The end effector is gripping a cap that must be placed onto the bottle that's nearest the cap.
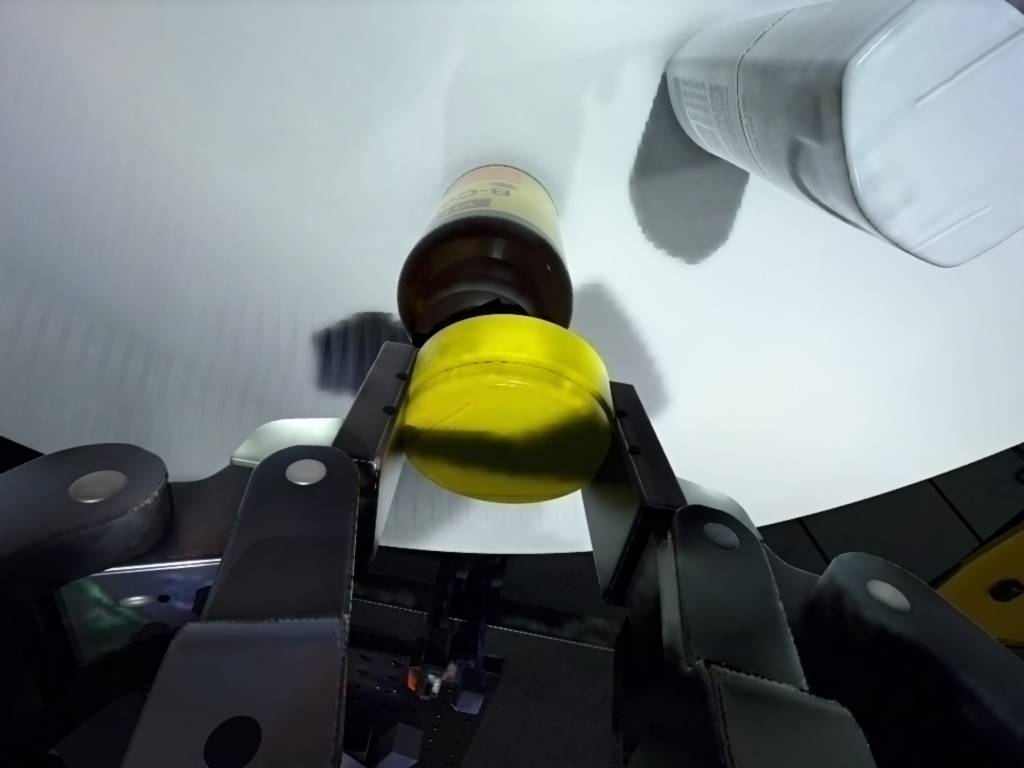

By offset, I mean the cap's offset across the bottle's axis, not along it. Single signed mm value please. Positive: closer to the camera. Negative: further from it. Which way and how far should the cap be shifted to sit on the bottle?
-2.9
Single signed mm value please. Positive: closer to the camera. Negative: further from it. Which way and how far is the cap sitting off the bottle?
2.9
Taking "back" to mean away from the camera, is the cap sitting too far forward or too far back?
too far forward
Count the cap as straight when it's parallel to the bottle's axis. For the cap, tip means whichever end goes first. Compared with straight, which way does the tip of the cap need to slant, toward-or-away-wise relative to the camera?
Away from the camera
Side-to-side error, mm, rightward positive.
7.8 mm
